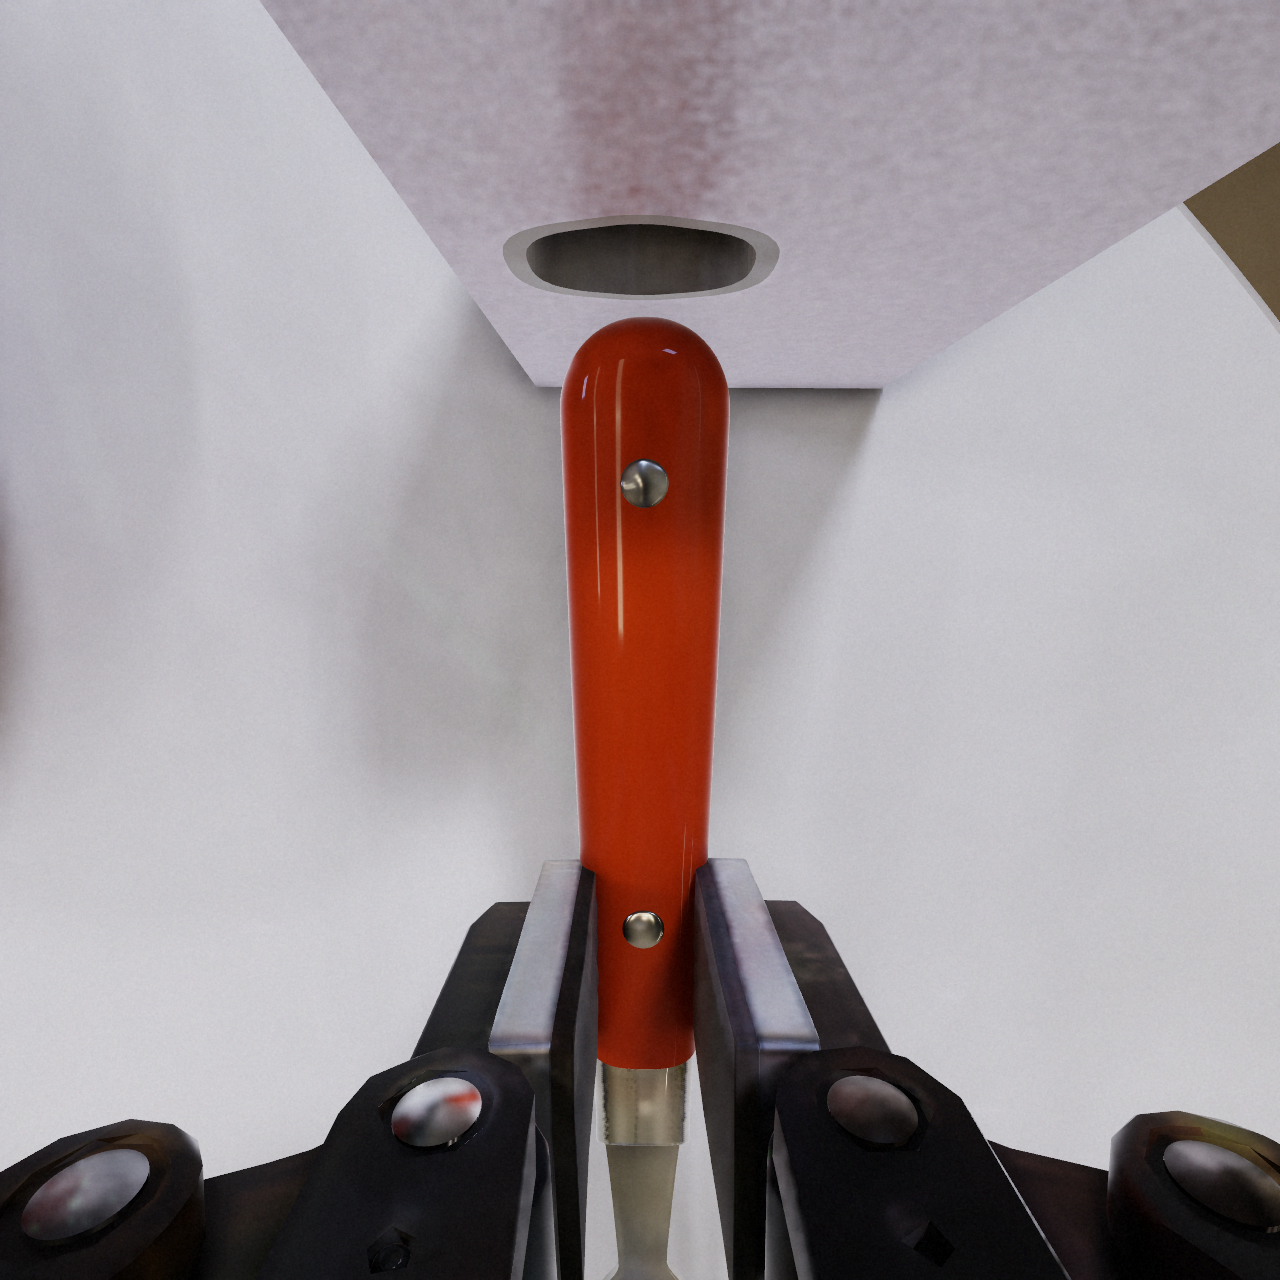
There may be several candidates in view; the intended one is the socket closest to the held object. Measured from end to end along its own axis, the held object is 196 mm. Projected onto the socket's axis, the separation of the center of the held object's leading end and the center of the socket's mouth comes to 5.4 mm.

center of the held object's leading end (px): (645, 318)
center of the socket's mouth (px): (641, 264)
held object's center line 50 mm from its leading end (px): (643, 770)
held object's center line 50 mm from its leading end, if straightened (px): (642, 782)
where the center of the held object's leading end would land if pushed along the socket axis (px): (645, 263)
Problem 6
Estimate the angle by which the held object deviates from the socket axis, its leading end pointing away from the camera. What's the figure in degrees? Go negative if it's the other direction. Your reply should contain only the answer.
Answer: -4
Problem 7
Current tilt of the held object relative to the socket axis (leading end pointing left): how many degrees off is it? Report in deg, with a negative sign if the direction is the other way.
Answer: 0
